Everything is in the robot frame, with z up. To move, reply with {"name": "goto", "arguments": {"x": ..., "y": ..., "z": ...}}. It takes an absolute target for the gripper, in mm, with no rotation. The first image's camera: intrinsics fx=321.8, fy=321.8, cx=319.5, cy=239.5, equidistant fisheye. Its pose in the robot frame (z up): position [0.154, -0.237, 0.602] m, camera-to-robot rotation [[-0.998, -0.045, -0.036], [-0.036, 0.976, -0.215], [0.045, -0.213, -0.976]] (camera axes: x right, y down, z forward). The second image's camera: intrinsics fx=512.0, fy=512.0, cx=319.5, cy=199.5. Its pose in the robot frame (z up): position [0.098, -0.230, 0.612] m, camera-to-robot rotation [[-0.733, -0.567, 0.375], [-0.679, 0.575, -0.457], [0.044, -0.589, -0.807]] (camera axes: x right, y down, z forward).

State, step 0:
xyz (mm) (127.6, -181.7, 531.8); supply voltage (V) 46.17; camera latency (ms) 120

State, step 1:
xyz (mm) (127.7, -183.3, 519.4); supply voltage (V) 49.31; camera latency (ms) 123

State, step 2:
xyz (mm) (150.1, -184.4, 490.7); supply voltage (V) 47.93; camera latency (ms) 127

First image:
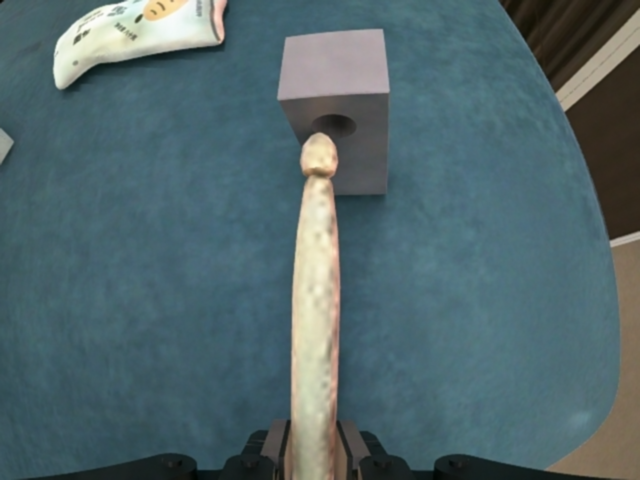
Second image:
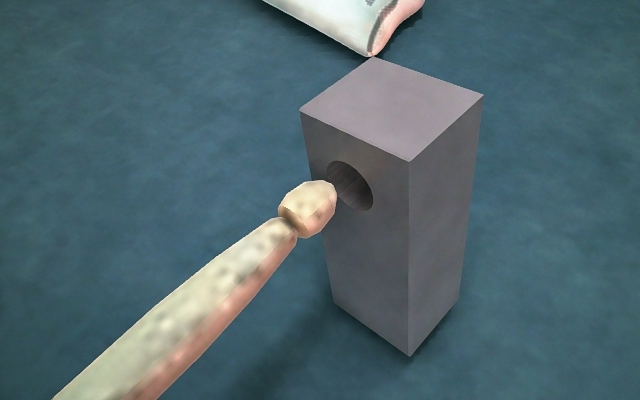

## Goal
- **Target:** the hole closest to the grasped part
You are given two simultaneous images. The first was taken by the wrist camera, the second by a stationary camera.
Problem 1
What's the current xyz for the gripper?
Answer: (150.1, -184.4, 490.7)
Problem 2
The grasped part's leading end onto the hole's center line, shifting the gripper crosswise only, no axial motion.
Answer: {"name": "goto", "arguments": {"x": 145.0, "y": -184.4, "z": 494.0}}
